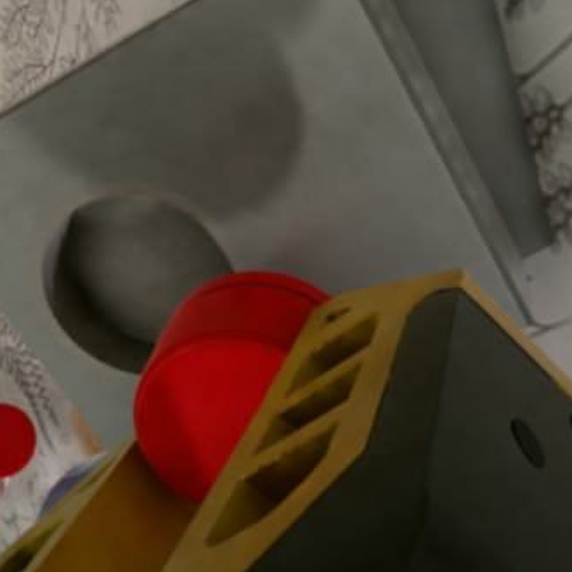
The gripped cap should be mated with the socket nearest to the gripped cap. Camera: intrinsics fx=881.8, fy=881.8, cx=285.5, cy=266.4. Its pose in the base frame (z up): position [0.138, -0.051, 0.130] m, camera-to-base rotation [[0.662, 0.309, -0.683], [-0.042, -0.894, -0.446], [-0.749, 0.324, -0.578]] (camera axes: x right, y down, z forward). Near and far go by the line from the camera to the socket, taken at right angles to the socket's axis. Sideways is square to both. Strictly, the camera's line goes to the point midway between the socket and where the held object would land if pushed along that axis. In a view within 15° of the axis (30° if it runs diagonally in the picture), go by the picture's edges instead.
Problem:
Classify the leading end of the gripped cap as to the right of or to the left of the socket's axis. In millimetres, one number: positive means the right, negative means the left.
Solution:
+21.5

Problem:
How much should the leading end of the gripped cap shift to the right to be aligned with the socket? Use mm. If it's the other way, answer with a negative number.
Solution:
-21.5

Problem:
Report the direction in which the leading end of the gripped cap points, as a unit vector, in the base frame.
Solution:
[-0.64, 0.00, -0.77]

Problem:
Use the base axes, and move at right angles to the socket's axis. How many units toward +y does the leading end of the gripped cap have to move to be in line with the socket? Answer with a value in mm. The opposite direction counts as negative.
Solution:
+4.2

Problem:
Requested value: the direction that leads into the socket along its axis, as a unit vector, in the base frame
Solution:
[-0.65, 0.00, -0.76]

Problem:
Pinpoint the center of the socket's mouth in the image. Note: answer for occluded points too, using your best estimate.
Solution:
[140, 290]

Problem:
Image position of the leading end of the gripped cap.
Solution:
[266, 362]

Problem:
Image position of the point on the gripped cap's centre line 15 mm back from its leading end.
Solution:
[246, 426]

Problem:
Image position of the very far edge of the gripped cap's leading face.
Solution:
[228, 435]

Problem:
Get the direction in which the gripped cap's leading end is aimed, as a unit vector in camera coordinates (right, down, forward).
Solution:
[0.15, -0.45, 0.88]

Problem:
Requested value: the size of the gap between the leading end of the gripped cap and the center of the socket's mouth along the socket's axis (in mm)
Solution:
12.6 mm

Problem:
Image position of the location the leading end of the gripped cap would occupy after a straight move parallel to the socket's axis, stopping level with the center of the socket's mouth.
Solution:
[279, 318]
